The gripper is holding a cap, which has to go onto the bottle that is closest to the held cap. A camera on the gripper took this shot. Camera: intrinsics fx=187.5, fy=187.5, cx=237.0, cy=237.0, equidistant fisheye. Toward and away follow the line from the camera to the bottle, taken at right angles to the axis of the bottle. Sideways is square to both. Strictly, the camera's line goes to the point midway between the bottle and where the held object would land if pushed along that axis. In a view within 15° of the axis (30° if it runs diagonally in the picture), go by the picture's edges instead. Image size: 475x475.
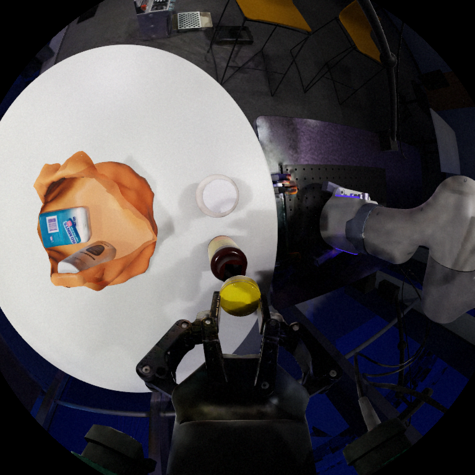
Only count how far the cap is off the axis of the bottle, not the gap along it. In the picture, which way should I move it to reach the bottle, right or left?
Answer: right
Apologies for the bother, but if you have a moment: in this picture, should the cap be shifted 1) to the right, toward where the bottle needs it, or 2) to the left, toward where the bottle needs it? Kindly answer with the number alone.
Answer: 1
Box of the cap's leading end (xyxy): [220, 275, 259, 308]
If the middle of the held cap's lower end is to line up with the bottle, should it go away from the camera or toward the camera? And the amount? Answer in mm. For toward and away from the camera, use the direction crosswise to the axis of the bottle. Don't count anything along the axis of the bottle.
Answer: 5.0 mm toward
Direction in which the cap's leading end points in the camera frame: [0.03, -0.23, 0.97]
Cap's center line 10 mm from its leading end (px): [239, 298]
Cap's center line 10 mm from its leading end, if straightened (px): [242, 297]
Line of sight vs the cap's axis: 30°
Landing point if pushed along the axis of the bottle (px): [232, 276]
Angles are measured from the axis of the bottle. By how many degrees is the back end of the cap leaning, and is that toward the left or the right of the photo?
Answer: 13°, toward the left.
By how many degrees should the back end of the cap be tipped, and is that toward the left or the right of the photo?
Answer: 13°, toward the right.
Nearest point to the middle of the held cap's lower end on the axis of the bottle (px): [240, 288]
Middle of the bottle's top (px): [232, 272]
